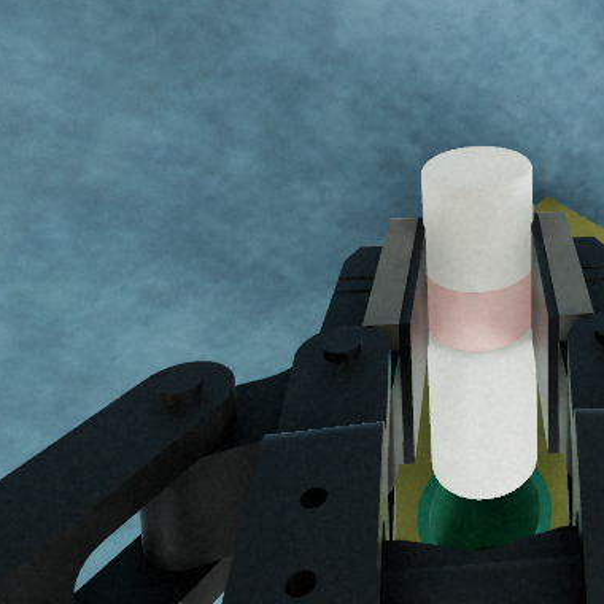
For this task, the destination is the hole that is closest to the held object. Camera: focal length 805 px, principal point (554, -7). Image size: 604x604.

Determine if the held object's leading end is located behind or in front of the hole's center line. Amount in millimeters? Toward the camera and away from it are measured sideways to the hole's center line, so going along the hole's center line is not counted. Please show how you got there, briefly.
Leading end at (485, 460), hole at (484, 509)
Gap along the axis ≈ 14.2 mm
Pushed straight in, it lands at (487, 508)
Its miss has a component of 0.9 px away from the viewer
Scale that way ≈ 5.0 px/mm
Offset = 0.9 / 5.0 = 0.2 mm
Answer: behind, 0.2 mm
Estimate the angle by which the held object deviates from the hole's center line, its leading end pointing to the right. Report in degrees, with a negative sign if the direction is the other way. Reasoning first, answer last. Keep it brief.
Leading end at (485, 460)
50 mm back along its center line: (478, 217)
If it were straight, that would be at (476, 259)
The difference has a component of 3.7 px to the right
At about 5.83 px/mm, that's 3.7 / 5.83 = 0.6 mm
Its rear end leans asin(0.6 / 50) = 1° that way, so its leading end points to the left
Answer: -1
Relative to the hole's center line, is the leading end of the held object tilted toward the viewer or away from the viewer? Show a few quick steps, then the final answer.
Leading end at (485, 460)
50 mm back along its center line: (478, 217)
If it were straight, that would be at (476, 259)
The difference has a component of 48.2 px away from the viewer
At about 4.0 px/mm, that's 48.2 / 4.0 = 12.0 mm
Its rear end leans asin(12.0 / 50) = 14° that way, so its leading end points toward the viewer
Answer: toward
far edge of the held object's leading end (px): (483, 423)
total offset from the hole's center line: 0.5 mm
